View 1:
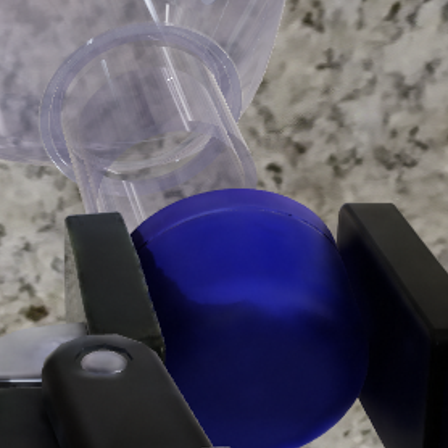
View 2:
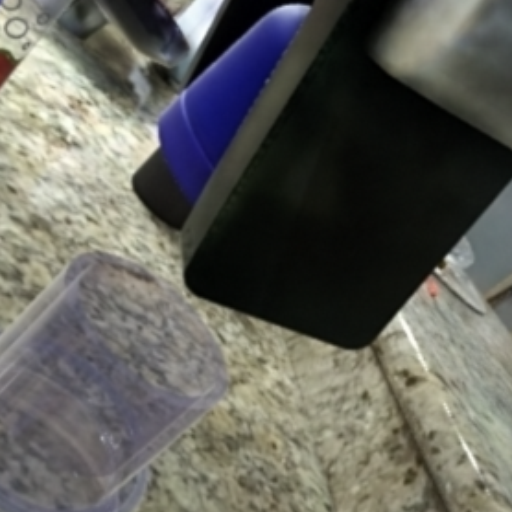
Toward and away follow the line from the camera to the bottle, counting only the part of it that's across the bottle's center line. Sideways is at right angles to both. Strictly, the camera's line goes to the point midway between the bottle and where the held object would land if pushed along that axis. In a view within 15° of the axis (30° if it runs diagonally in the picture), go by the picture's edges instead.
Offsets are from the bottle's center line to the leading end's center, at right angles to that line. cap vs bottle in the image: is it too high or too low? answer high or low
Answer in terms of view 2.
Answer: high

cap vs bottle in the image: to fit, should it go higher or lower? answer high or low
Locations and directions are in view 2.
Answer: low

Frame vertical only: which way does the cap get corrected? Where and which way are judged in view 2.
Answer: Toward the bottom

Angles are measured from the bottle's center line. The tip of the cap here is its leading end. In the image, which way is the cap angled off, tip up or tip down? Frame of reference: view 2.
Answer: Tip up

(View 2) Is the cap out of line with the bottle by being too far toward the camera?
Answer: No

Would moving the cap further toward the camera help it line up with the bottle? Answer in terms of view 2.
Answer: Yes

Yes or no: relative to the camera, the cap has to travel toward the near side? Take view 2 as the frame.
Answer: Yes

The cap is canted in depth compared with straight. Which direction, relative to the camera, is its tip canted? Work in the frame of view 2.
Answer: Away from the camera
